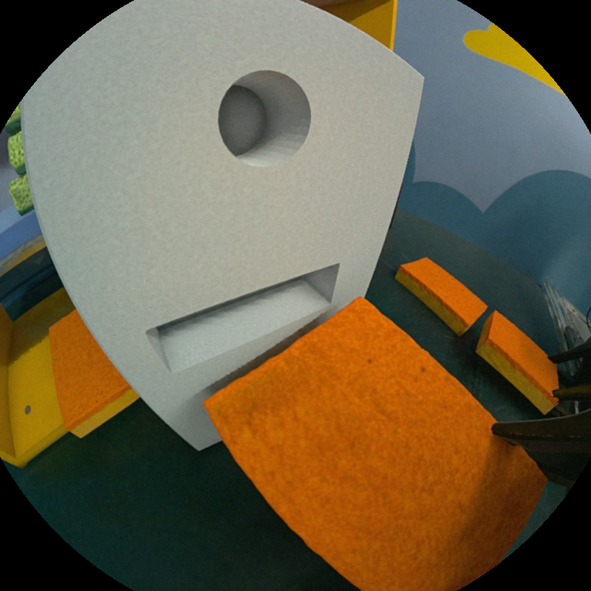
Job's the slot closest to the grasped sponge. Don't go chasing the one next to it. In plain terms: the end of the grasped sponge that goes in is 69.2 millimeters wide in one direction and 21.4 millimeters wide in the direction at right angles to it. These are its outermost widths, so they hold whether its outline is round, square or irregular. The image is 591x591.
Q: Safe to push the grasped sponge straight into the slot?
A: Not yet. Tilt the grasped sponge's rear end 3 degrees towards the camera, pivoting on its leading end. Turn it 11 degrees clockwise, as seen from its rear end. Shift the grasped sponge 16.8 mm towards the camera. Then guide it straight in.
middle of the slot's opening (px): (259, 315)
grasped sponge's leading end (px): (291, 354)
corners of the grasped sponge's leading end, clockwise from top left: (199, 397), (361, 292), (352, 322), (220, 412)
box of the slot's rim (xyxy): [144, 261, 342, 375]
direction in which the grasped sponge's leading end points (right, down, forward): [-0.60, -0.60, 0.53]
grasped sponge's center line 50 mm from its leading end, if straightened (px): (387, 461)
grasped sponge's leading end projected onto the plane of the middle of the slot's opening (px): (276, 336)
